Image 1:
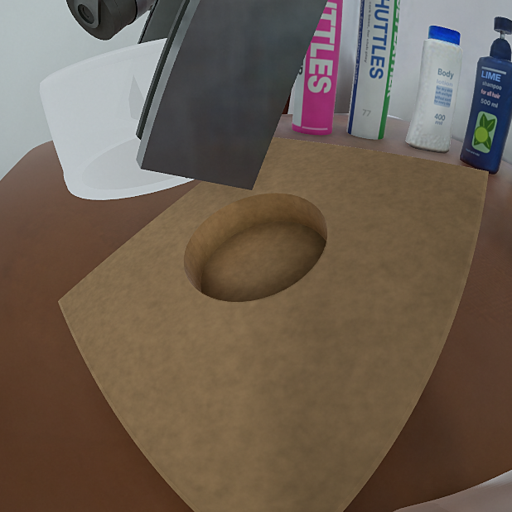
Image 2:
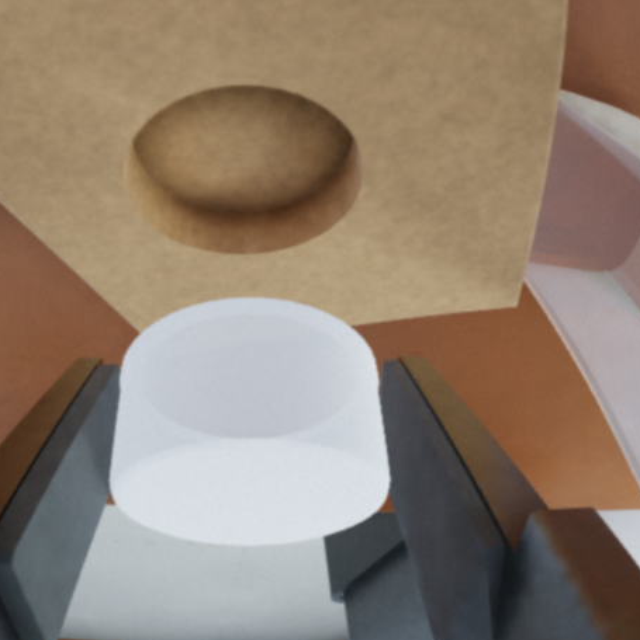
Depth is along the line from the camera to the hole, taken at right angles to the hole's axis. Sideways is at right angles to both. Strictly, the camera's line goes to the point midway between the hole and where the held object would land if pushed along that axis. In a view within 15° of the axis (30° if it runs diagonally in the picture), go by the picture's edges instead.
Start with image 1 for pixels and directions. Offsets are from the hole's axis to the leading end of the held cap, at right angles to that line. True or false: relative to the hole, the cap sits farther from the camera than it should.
False
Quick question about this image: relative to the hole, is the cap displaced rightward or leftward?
It's displaced leftward.
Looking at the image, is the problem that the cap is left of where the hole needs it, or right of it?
It's left of it.
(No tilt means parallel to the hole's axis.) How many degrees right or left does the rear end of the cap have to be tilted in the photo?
10° left.
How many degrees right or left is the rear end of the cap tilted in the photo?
10° right.
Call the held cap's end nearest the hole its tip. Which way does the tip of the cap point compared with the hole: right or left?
Left
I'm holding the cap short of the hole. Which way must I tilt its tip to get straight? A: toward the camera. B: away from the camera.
B
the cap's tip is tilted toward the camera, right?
yes
